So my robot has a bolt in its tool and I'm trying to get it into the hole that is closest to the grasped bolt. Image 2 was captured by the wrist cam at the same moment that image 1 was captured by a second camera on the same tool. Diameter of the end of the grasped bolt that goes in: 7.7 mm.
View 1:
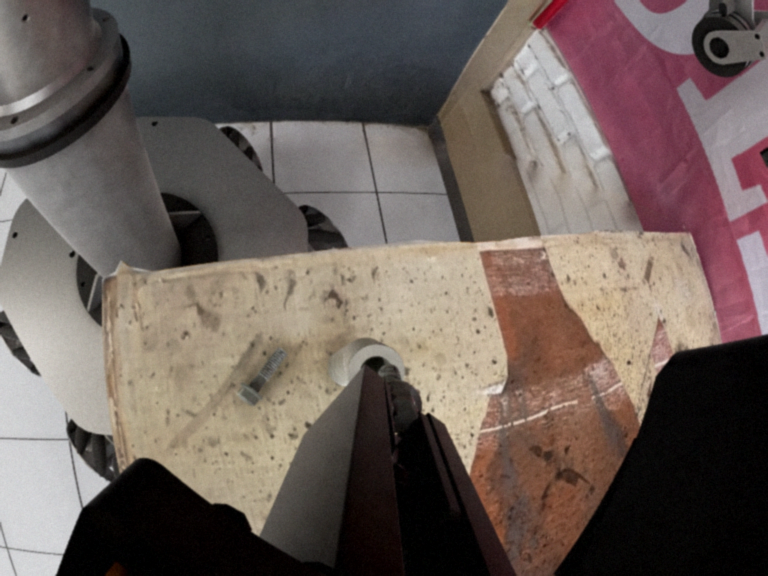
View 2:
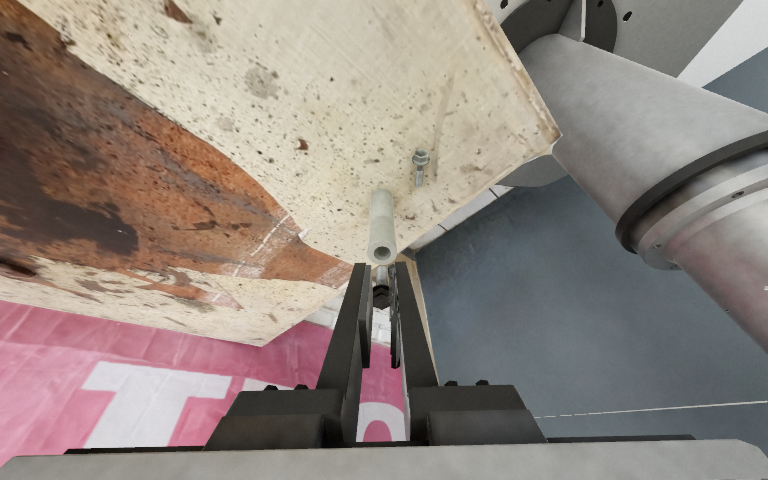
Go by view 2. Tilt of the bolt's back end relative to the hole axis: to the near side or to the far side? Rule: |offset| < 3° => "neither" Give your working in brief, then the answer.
If it were straight, the bolt would be seen about 40° from end-on
It's seen about 30° from end-on
Its back end leans 40 - 30 = 10° to the near side, so its leading end points to the far side
Final answer: near side
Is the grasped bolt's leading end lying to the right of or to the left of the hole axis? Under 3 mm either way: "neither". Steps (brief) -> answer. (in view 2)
Leading end at (382, 270), hole at (382, 253)
Gap along the axis ≈ 17.1 mm
Pushed straight in, it lands at (381, 256)
Its miss has a component of 0.4 px left
Scale that way ≈ 1.27 px/mm
Offset = 0.4 / 1.27 = 0.3 mm
Final answer: neither
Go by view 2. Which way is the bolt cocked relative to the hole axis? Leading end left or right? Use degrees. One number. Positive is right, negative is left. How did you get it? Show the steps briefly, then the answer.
Leading end at (382, 270)
30 mm back along its center line: (381, 294)
If it were straight, that would be at (382, 301)
The difference has a component of 0.4 px left
At about 1.61 px/mm, that's 0.4 / 1.61 = 0.2 mm
Its back end leans asin(0.2 / 30) = 0° that way
Final answer: 0
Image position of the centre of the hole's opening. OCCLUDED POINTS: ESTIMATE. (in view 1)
(376, 372)
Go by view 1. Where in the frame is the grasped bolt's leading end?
(388, 374)
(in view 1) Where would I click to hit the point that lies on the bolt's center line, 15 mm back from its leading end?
(391, 388)
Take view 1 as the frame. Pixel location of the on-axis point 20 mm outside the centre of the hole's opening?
(384, 381)
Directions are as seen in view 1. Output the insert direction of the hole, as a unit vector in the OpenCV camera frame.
[-0.15, 0.07, 0.99]
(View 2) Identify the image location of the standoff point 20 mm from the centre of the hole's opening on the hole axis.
(382, 270)
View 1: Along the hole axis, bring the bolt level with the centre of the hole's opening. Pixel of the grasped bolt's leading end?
(381, 367)
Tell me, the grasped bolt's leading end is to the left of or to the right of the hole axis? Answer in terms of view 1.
right
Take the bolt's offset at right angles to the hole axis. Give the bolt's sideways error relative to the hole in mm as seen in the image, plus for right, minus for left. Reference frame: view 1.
+2.1 mm
